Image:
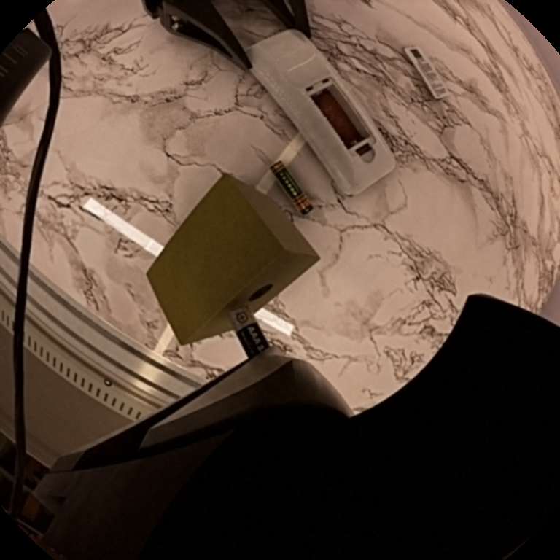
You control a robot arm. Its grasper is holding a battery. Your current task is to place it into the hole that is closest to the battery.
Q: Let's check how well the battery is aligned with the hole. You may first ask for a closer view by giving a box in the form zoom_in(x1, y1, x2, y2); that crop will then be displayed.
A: zoom_in(150, 230, 280, 360)
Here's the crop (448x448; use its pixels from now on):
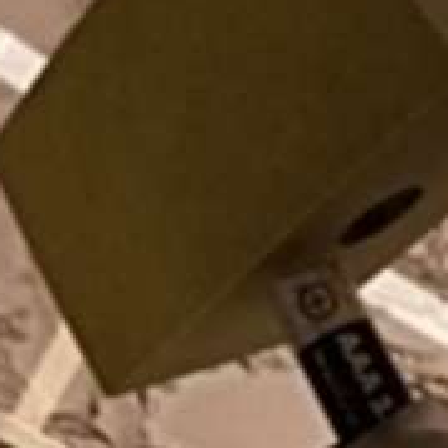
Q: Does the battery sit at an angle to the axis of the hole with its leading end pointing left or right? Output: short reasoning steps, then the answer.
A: Leading end at (300, 273)
10 mm back along its center line: (337, 346)
If it were straight, that would be at (345, 342)
The difference has a component of 8.0 px left
At about 8.41 px/mm, that's 8.0 / 8.41 = 1.0 mm
Its tail end leans asin(1.0 / 10) = 6° that way, so its leading end points right
Answer: right
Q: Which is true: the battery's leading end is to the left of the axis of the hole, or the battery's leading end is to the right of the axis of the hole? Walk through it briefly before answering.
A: Leading end at (300, 273), hole at (381, 216)
Gap along the axis ≈ 2.4 mm
Pushed straight in, it lands at (290, 257)
Its miss has a component of 98.6 px left
Scale that way ≈ 7.92 px/mm
Offset = 98.6 / 7.92 = 12.4 mm
Answer: left
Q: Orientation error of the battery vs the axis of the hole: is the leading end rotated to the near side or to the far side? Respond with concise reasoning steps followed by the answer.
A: If it were straight, the battery would be seen about 76° from end-on
It's seen about 73° from end-on
Its tail end leans 76 - 73 = 3° to the near side, so its leading end points to the far side
Answer: far side
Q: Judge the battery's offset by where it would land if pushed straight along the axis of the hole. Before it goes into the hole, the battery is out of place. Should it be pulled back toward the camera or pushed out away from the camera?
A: Pushed out
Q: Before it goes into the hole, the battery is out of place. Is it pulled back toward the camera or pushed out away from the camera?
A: Pulled back
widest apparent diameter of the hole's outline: 101 px
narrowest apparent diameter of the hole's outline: 25 px
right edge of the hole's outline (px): (423, 189)
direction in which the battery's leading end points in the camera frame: [-0.48, -0.82, 0.32]
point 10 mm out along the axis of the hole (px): (424, 279)
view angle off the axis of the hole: 76°
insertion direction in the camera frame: [-0.56, -0.79, 0.24]
